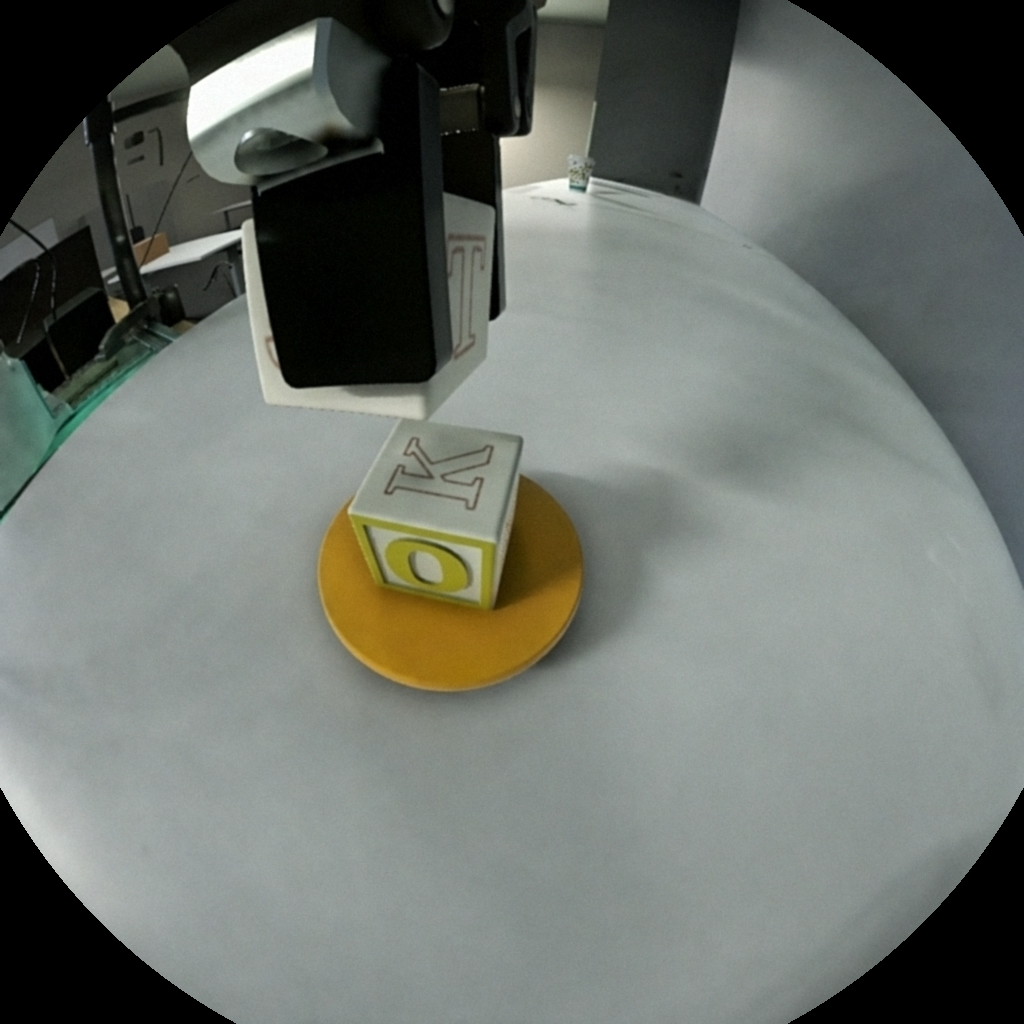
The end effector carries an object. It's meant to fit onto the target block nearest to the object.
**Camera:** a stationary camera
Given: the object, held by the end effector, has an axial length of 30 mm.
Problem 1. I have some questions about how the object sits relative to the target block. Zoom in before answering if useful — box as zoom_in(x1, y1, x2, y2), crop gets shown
zoom_in(190, 260, 600, 670)
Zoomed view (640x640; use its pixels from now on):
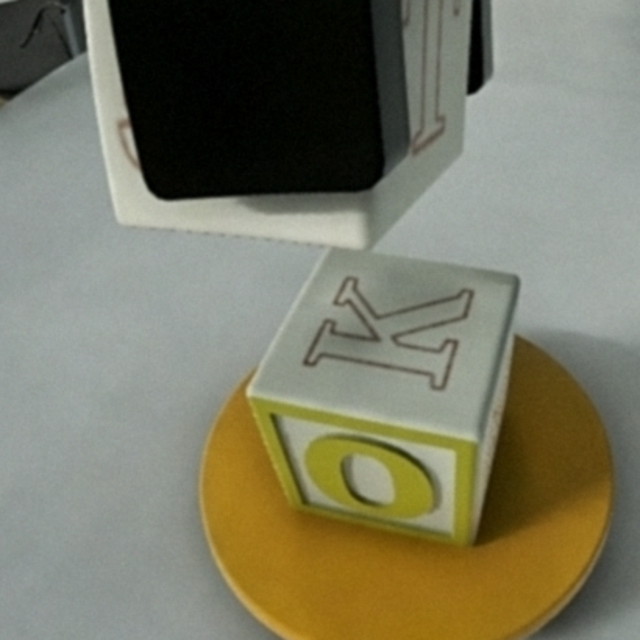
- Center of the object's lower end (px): (300, 185)
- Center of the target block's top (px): (392, 325)
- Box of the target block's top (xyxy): [240, 240, 523, 441]
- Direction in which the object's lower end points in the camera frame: [-0.07, 0.78, 0.62]
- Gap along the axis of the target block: 0.0205 m
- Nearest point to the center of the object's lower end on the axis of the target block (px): (384, 192)
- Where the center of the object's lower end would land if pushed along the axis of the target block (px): (321, 315)
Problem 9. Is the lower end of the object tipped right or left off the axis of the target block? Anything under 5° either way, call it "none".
none
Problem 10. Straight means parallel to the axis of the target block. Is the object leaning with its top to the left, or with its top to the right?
Top to the right
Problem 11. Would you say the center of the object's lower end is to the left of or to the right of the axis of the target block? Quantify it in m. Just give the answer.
0.0091 m left
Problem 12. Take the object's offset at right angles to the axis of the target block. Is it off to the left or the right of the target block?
left
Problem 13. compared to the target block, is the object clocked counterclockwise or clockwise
clockwise
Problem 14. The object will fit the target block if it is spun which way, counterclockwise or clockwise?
counterclockwise
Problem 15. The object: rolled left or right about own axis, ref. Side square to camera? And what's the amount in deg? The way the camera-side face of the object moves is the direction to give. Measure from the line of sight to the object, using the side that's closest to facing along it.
30° left
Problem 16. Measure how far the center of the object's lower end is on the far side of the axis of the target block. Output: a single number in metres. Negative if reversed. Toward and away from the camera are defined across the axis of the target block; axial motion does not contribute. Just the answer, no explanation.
+0.0038
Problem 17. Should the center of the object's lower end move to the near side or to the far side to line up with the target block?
Near side
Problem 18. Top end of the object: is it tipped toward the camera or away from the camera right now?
away
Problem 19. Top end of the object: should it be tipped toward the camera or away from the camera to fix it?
toward
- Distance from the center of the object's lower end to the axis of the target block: 0.0098 m
